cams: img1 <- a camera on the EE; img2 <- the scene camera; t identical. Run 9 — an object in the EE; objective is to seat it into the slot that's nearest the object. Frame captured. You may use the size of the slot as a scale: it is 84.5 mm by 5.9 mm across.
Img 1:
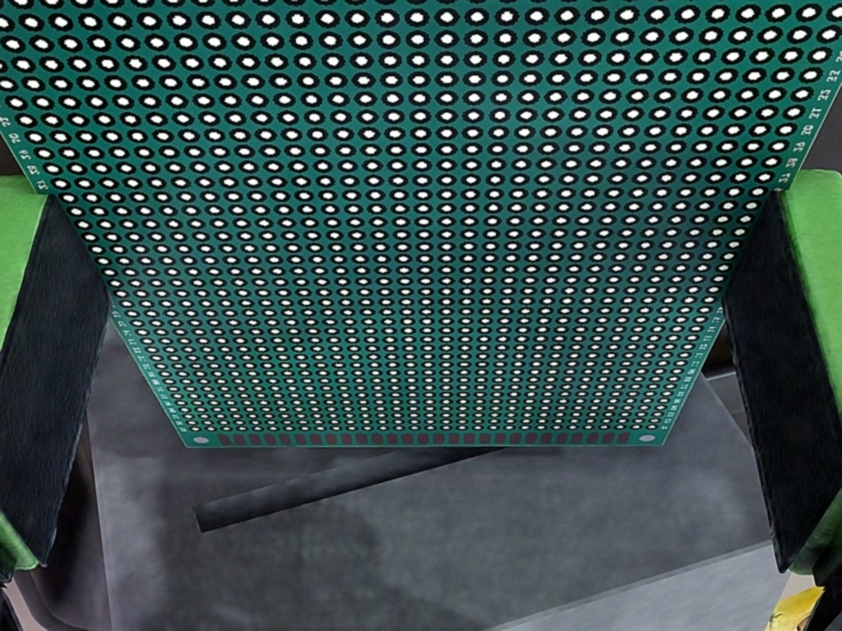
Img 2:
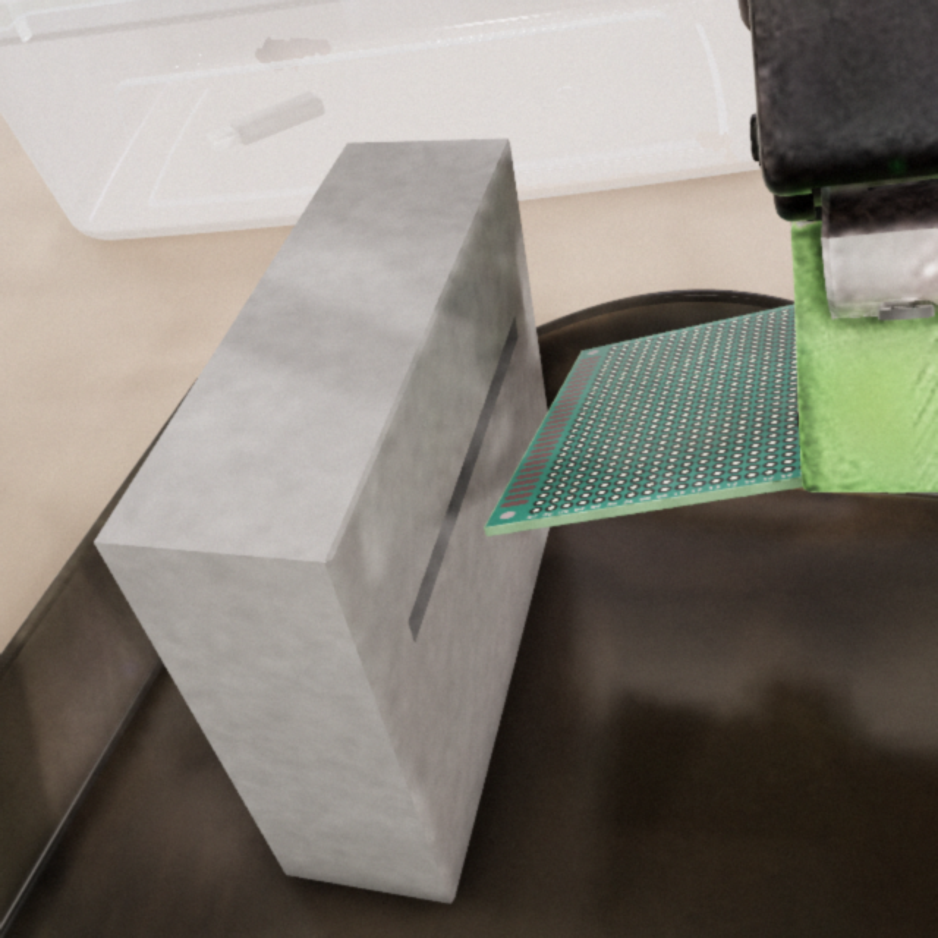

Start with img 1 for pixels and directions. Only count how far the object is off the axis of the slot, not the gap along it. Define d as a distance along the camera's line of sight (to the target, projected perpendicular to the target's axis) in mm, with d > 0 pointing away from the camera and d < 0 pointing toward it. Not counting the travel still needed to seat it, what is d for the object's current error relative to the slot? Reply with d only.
-7.3

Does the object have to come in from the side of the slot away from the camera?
No

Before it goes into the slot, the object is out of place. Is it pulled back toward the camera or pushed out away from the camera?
Pulled back

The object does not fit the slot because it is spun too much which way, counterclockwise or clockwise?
clockwise

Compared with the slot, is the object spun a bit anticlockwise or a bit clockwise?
clockwise

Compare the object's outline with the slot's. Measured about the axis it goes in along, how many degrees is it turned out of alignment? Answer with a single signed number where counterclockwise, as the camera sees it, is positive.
-18 degrees

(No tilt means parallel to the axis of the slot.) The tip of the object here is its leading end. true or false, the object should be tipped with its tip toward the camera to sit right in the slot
true

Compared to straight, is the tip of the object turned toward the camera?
No

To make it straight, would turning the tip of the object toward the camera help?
Yes
